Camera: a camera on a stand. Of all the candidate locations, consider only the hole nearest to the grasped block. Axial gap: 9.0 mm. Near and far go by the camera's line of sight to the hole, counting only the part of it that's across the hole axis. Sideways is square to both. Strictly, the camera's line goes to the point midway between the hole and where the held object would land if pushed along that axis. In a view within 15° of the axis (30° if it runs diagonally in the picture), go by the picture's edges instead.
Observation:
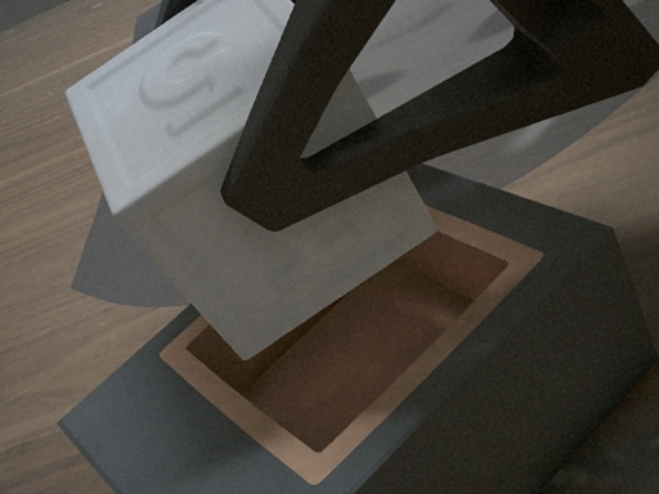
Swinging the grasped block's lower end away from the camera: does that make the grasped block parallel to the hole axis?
No
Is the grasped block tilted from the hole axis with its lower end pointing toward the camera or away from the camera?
Away
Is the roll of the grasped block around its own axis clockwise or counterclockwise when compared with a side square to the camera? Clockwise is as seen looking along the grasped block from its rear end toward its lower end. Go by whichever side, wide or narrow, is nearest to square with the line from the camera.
Clockwise
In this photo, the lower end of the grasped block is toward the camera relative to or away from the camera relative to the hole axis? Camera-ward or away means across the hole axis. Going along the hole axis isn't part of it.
Away
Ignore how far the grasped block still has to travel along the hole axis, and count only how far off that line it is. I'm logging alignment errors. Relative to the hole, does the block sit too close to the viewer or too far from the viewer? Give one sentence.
It sits too far from the viewer.
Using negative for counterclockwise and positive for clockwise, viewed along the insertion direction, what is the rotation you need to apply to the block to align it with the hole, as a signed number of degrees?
-18°
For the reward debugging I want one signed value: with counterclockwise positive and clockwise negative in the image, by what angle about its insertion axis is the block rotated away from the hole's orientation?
-18°
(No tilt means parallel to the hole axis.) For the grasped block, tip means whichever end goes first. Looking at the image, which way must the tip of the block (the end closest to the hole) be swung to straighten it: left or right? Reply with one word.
left
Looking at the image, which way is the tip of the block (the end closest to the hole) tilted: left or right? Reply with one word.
right
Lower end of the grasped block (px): (301, 233)
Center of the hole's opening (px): (337, 308)
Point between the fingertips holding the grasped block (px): (202, 146)
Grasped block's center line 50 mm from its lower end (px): (192, 79)
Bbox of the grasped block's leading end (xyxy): [183, 122, 440, 365]
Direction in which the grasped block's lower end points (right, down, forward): [0.42, 0.61, 0.68]
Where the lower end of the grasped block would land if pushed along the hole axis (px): (317, 260)
